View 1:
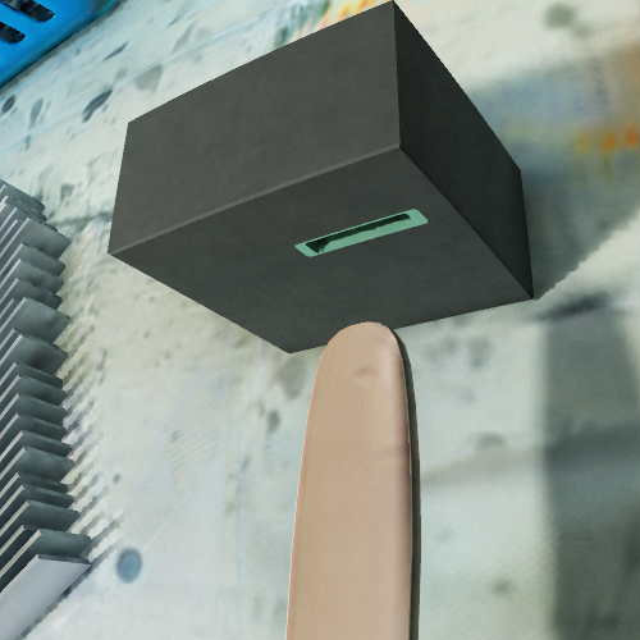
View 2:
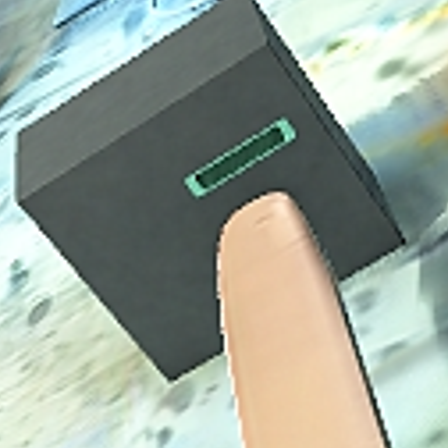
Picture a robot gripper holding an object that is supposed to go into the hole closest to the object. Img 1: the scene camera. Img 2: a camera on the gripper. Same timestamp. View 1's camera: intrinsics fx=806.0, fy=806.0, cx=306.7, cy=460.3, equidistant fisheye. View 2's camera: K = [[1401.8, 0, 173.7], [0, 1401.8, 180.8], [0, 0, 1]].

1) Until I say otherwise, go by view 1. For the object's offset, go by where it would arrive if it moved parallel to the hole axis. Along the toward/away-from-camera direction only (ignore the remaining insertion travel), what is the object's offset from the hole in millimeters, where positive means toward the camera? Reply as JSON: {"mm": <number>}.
{"mm": -2.3}

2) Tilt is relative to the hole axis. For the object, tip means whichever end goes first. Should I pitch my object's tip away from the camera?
No.

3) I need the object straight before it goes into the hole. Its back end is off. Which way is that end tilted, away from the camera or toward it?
Toward the camera.

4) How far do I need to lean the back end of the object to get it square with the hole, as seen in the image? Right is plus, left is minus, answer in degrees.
2°

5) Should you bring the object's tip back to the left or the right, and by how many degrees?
The left, 2°

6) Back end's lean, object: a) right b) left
b
